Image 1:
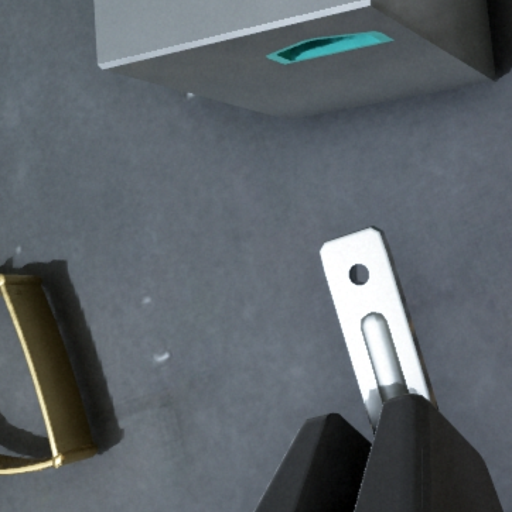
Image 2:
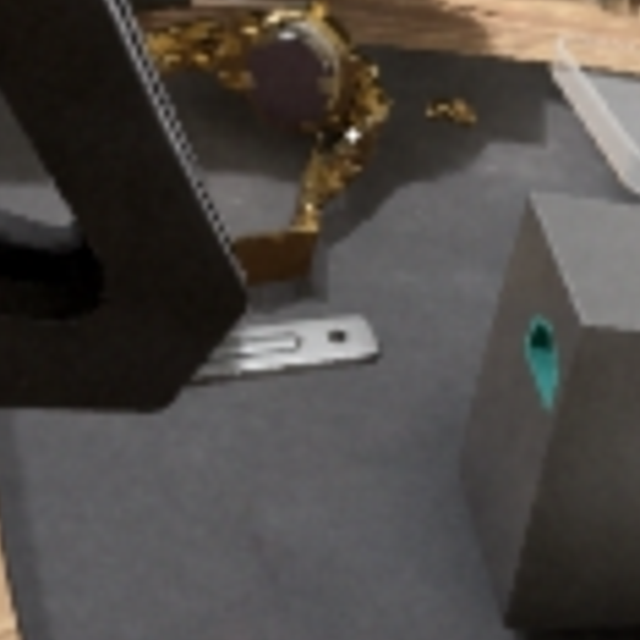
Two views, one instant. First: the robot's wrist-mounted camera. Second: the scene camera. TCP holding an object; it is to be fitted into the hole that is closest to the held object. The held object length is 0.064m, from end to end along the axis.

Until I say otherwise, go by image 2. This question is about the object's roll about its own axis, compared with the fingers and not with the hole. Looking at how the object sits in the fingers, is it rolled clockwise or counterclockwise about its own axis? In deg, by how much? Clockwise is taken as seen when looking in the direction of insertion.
5 degrees clockwise
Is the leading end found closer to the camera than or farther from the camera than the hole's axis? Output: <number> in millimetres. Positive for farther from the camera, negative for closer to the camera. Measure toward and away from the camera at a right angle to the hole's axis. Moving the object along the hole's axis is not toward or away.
-2
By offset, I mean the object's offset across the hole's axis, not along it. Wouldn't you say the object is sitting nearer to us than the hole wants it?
Yes
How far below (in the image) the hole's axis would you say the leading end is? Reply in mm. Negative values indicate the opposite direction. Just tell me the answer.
0
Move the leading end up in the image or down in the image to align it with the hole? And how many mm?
0 mm
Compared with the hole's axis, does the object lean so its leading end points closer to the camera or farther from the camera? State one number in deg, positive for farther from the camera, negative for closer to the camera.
8
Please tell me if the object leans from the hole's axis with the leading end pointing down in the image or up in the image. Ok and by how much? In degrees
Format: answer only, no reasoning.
9 degrees up
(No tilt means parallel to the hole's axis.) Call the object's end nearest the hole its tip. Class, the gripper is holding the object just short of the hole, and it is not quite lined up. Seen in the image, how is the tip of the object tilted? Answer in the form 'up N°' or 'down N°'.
up 9°
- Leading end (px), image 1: [348, 233]
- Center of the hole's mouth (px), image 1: [323, 46]
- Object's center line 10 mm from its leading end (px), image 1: [378, 331]
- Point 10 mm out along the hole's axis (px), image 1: [332, 140]
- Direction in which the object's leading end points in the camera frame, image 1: [-0.29, -0.95, 0.16]
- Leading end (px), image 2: [374, 337]
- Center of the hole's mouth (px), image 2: [543, 353]
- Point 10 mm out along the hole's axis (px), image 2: [457, 347]
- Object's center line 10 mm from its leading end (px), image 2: [284, 348]
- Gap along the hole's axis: 20 mm
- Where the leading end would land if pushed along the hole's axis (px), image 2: [548, 349]
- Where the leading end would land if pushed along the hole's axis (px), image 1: [330, 40]
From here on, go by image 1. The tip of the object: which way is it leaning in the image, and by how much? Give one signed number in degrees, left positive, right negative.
11°
